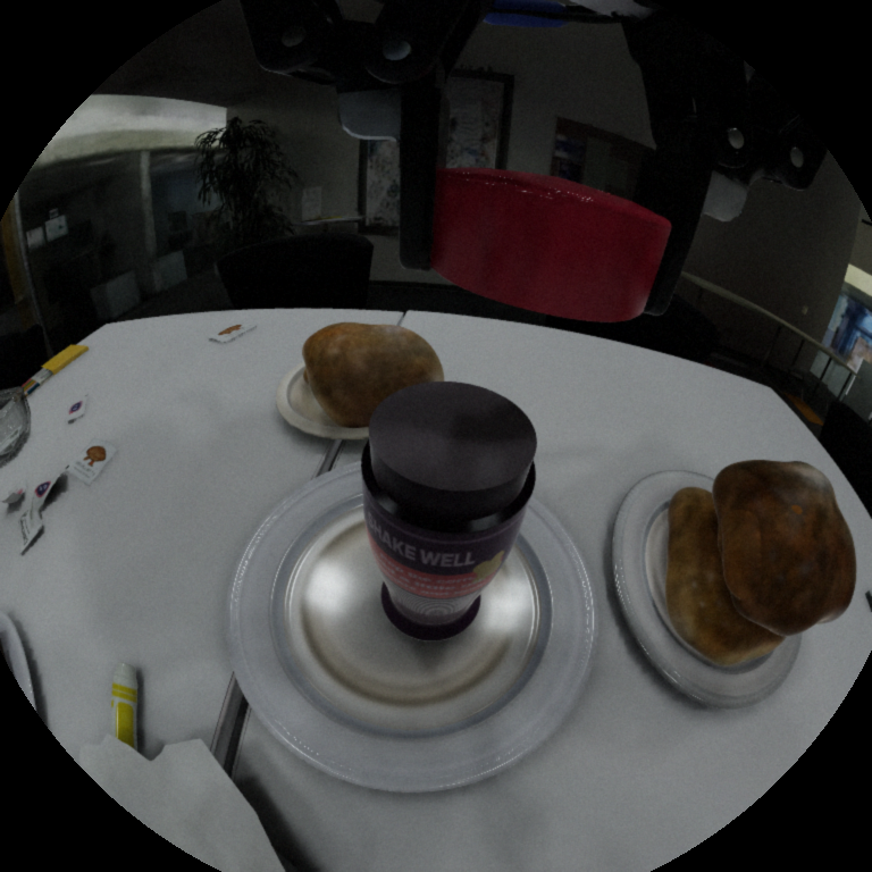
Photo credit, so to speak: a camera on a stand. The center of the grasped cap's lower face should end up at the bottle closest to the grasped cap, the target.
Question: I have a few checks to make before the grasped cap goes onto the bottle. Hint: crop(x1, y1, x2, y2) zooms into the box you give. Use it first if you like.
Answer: crop(230, 50, 740, 560)
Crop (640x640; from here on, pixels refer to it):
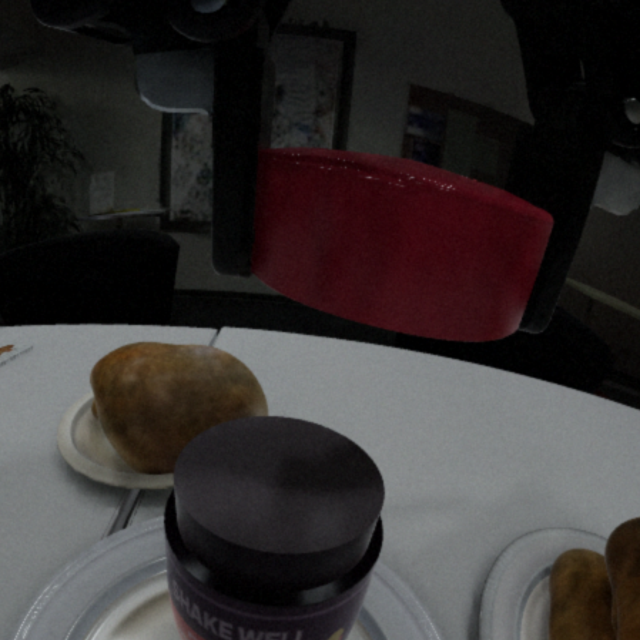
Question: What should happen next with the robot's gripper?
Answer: Swing the grasped cap's upper end 7 degrees away from the viewer, pivoting on its bottom. Shift the grasped cap 13.6 mm to the left and 13.2 mm toward the viewer. Then guide it straight on.
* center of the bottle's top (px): (280, 471)
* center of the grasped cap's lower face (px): (387, 275)
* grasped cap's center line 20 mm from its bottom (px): (406, 169)
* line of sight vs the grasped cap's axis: 73 degrees
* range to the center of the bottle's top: 8.3 cm
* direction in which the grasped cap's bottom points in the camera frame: [-0.04, 0.67, 0.74]
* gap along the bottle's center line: 38.3 mm
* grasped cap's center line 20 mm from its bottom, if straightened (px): (403, 169)
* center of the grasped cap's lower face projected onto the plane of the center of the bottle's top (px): (351, 447)
